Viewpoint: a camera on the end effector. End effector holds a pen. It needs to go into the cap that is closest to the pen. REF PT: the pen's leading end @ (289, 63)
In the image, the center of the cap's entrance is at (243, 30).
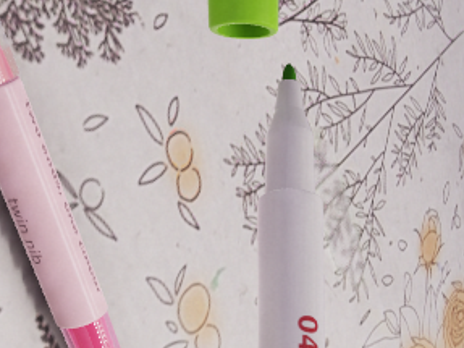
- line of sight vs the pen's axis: 60.0°
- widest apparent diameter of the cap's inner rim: 52 px
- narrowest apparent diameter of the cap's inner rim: 12 px
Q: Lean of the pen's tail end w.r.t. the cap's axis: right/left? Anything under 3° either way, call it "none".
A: none
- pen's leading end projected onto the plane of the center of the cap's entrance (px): (288, 30)
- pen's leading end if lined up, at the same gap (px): (243, 63)
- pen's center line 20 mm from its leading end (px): (290, 180)
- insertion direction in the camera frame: [0.00, -0.99, -0.13]
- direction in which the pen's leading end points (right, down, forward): [-0.02, -0.98, 0.20]
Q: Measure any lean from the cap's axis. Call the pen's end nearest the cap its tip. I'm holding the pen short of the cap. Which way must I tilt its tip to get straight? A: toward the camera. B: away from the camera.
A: A
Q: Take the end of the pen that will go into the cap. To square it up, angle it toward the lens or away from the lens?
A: Toward the lens
